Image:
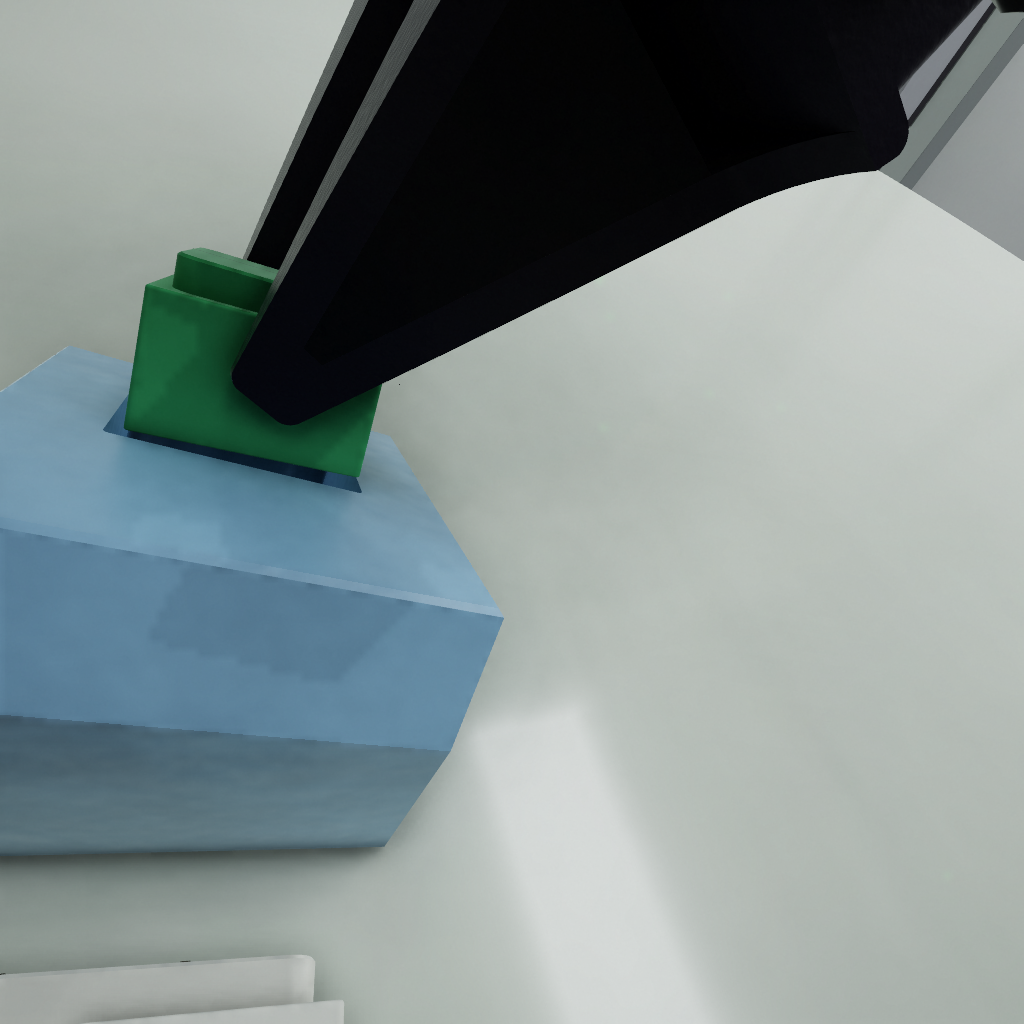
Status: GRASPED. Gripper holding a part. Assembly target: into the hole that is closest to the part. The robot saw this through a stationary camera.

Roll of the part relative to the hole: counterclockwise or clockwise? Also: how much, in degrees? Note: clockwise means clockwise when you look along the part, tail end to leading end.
clockwise, 3°

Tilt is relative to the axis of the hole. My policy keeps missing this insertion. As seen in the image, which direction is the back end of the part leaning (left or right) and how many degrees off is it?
Left, 3 degrees

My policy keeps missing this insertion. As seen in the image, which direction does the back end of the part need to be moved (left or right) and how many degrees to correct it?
Right, 3 degrees

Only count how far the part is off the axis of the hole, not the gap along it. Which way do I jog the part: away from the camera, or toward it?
away

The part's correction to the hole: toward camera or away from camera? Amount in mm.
Away from camera, 1 mm.

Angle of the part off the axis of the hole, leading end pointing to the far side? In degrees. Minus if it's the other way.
1

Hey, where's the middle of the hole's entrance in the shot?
(243,431)

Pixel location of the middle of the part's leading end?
(254,426)

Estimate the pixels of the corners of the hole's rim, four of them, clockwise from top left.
(140,377), (338,432), (362,493), (101,431)

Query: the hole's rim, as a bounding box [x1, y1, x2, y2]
[101, 377, 362, 493]

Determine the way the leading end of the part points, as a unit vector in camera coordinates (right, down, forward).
[-0.30, 0.91, 0.28]

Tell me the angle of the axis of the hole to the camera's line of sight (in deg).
75°

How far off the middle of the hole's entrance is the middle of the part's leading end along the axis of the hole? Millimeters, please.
2 mm

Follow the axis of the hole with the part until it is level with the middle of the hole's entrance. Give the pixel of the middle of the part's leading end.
(251,435)
